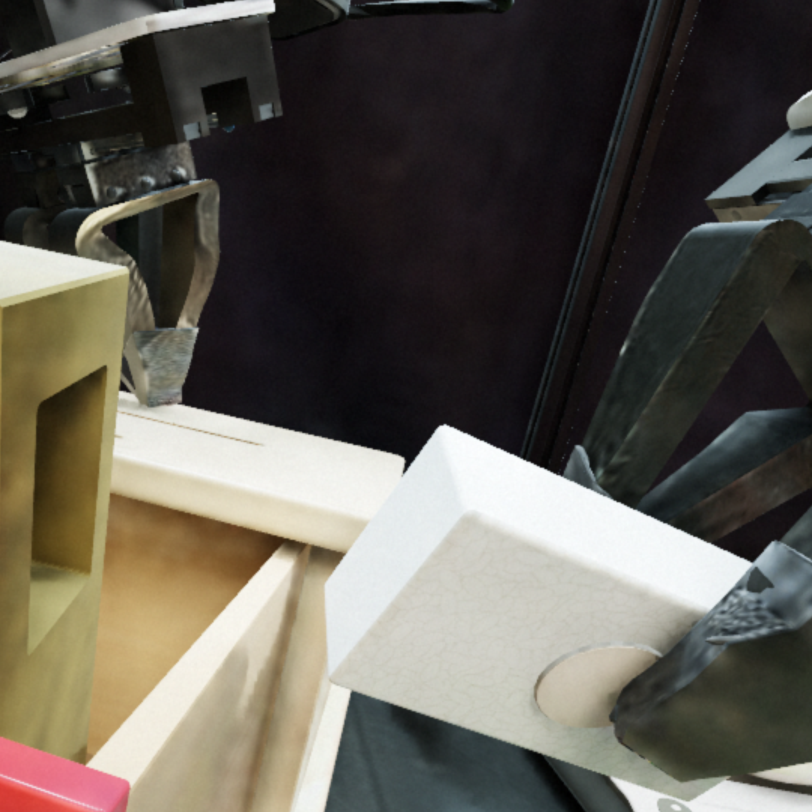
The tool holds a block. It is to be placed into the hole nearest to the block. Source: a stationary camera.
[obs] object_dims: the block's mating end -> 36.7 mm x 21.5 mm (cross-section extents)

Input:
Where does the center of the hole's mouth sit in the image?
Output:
[68, 506]
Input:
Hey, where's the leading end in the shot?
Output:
[382, 554]
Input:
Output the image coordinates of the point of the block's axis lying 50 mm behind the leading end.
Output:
[648, 658]
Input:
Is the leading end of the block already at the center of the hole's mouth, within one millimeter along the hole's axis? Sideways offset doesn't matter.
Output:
No
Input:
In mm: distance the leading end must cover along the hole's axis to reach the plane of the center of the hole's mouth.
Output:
47.5 mm
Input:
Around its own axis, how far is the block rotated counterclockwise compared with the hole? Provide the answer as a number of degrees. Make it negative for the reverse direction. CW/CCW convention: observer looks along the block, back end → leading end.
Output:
11
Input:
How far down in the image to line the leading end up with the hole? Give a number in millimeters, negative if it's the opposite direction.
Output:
3.6
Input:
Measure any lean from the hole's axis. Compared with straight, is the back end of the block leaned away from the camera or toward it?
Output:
Away from the camera
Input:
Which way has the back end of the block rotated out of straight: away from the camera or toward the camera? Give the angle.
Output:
Away from the camera, 18°
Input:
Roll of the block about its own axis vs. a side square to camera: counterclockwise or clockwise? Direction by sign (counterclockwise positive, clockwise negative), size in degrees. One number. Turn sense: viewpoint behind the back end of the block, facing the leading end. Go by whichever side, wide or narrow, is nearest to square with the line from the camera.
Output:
36
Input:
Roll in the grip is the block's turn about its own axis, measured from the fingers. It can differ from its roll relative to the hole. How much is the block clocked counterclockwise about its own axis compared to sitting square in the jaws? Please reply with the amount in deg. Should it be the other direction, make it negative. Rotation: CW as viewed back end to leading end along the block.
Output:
18
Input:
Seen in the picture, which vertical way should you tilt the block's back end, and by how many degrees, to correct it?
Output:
Up, 7°
